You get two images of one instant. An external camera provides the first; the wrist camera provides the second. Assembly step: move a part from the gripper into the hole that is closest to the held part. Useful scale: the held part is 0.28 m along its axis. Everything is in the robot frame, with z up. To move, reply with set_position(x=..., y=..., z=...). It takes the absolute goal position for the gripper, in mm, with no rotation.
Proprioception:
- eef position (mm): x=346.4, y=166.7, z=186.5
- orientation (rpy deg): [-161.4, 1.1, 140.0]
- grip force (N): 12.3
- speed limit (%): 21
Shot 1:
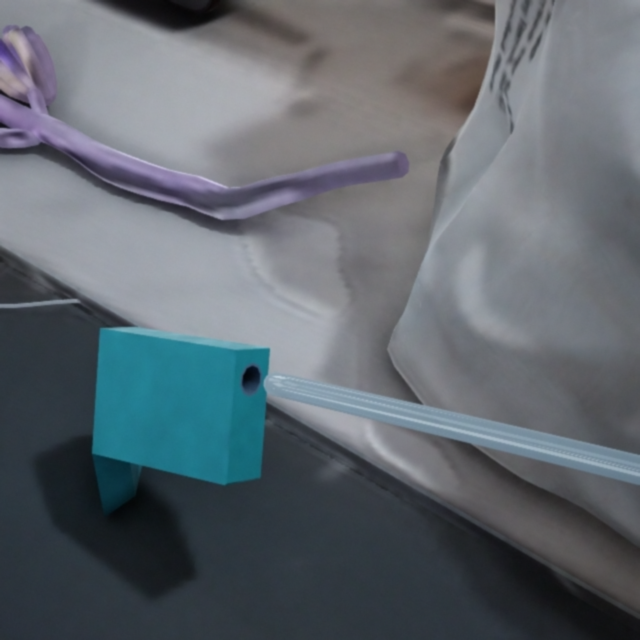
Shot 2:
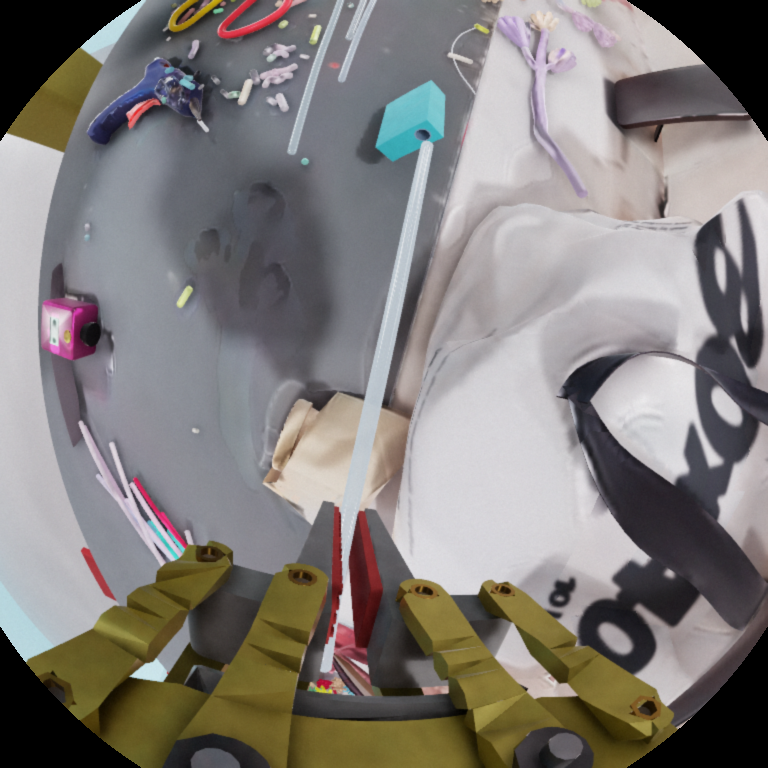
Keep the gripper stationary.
set_position(x=346.4, y=166.7, z=186.5)
